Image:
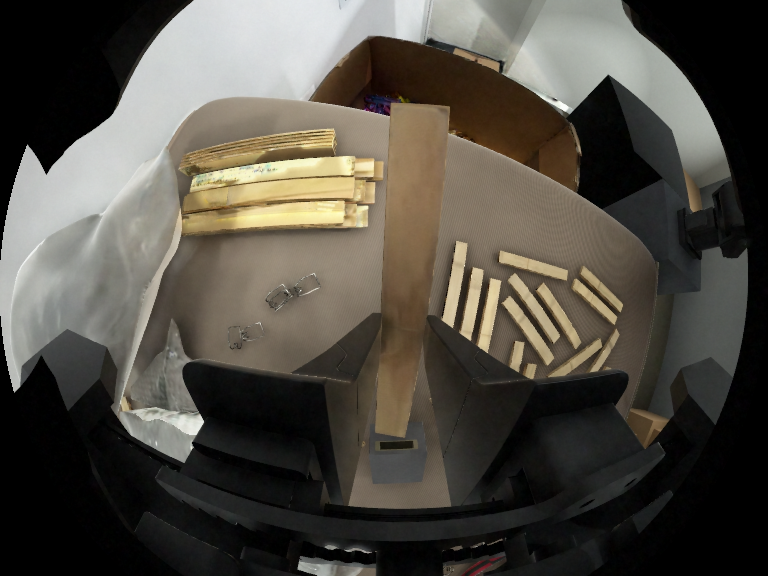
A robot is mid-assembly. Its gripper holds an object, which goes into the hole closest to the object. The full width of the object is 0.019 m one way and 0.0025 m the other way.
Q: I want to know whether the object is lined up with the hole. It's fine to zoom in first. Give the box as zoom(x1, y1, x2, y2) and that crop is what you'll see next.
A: zoom(310, 330, 440, 460)
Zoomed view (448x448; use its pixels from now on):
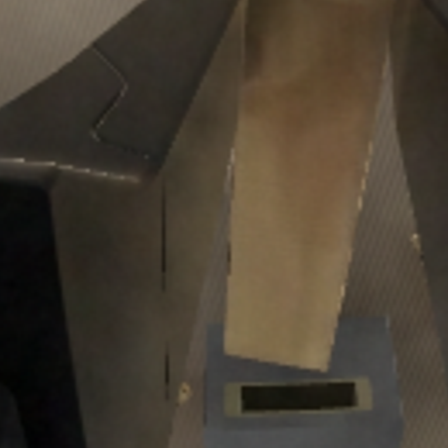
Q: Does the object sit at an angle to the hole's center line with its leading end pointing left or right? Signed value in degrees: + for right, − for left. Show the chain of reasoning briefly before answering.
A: Leading end at (276, 357)
50 mm back along its center line: (297, 182)
If it were straight, that would be at (272, 159)
The difference has a component of 25.2 px right
At about 6.83 px/mm, that's 25.2 / 6.83 = 3.7 mm
Its back end leans asin(3.7 / 50) = 4° that way, so its leading end points left
Final answer: -4
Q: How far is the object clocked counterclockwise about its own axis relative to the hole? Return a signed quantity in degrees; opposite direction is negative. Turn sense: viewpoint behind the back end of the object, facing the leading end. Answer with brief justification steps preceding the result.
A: Across its leading end, its midline runs from (225, 348) to (327, 365)
Matched to the hole, that would run from (224, 356) to (328, 357)
So it's rolled about 12° clockwise
Final answer: -12
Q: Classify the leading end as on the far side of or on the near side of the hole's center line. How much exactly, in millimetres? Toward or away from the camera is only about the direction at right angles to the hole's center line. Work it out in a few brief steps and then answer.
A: Leading end at (276, 357), hole at (298, 397)
Gap along the axis ≈ 16.9 mm
Pushed straight in, it lands at (277, 405)
Its miss has a component of 8.4 px to the near side
Scale that way ≈ 4.01 px/mm
Offset = 8.4 / 4.01 = 2.1 mm
Final answer: 2.1 mm to the near side
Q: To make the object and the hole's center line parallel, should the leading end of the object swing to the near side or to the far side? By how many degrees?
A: 5° to the near side
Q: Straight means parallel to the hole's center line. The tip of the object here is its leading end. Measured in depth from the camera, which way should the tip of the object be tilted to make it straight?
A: Toward the camera
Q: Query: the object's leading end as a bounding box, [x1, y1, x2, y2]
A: [224, 342, 328, 371]
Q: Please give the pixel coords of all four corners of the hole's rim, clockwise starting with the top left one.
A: (239, 386), (355, 381), (358, 407), (239, 412)
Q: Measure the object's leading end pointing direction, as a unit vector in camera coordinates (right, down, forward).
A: [-0.05, 0.88, 0.46]
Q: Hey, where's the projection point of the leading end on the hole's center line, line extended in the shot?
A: (298, 348)
